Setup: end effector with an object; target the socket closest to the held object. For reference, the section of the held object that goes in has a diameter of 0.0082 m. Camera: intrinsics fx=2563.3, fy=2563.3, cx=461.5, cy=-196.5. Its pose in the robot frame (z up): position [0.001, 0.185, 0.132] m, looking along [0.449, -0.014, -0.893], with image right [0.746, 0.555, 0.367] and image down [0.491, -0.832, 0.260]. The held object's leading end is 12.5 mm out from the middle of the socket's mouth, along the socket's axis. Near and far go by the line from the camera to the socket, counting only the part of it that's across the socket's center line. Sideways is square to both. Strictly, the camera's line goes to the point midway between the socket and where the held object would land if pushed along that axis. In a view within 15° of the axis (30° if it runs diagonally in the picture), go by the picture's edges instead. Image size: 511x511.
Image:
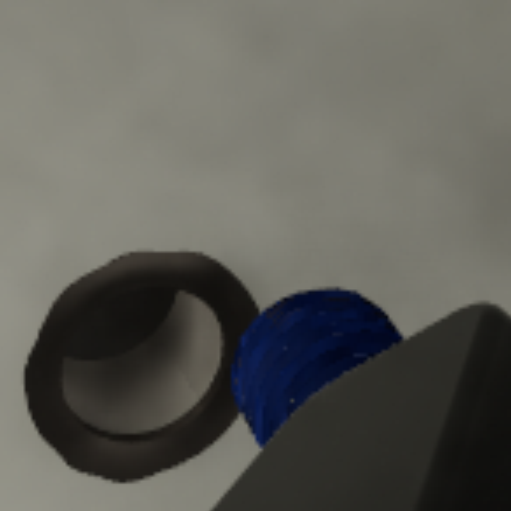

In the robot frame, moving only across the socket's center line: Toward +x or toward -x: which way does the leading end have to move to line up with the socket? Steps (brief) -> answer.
Move to the right ≈ -7.0 mm, along [0.45, 0.89, 0.00]
Move away from the viewer ≈ 2.5 mm, along [0.89, -0.45, 0.00]
x: -7.0 × 0.45 + 2.5 × 0.89 = -0.9 mm
=> -x

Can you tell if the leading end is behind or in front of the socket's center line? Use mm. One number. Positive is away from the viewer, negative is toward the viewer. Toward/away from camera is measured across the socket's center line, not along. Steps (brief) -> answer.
Leading end at [314, 363], socket at [145, 365]
Gap along the axis ≈ 12.5 mm
Pushed straight in, it lands at [238, 254]
Its miss has a component of 41.5 px toward the viewer
Scale that way ≈ 16.66 px/mm
Offset = 41.5 / 16.66 = 2.5 mm
=> -2.5

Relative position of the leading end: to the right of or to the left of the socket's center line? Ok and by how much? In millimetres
7.0 mm right

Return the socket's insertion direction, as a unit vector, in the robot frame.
[0.00, 0.00, -1.00]

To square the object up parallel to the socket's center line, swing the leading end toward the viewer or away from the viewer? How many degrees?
6° toward

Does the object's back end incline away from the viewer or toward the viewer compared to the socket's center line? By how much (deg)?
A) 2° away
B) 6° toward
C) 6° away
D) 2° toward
B
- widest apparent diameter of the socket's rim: 174 px
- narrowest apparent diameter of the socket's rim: 146 px
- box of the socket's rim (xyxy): [61, 286, 227, 442]
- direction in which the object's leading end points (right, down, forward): [-0.31, -0.19, 0.93]
